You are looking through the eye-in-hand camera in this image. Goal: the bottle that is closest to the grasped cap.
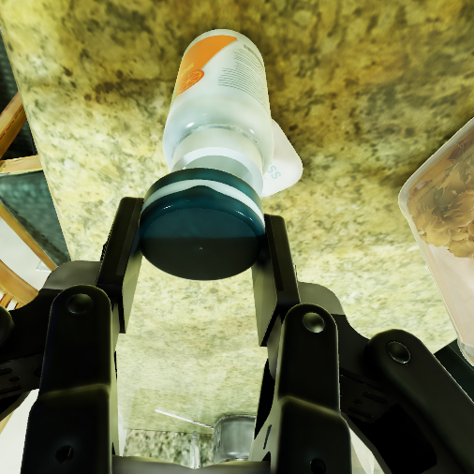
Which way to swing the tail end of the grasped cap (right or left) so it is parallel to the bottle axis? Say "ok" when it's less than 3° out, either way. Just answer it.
ok

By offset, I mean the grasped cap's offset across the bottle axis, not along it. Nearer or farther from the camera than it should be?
nearer

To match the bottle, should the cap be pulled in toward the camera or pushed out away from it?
Pushed out

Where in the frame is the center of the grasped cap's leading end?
(203, 214)

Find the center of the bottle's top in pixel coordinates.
(216, 186)

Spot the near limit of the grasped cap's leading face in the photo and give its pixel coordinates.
(206, 166)

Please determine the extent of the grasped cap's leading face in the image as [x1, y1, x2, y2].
[142, 166, 263, 250]

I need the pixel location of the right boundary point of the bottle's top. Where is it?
(263, 191)

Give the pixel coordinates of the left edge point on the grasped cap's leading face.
(142, 209)

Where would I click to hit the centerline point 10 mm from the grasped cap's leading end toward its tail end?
(201, 236)

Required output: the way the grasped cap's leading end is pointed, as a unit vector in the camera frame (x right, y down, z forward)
[0.01, -0.75, 0.66]

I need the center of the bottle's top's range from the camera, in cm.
14.2 cm

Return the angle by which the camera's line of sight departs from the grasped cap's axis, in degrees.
46.5

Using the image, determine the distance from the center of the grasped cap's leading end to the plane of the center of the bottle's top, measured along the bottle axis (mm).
25.1
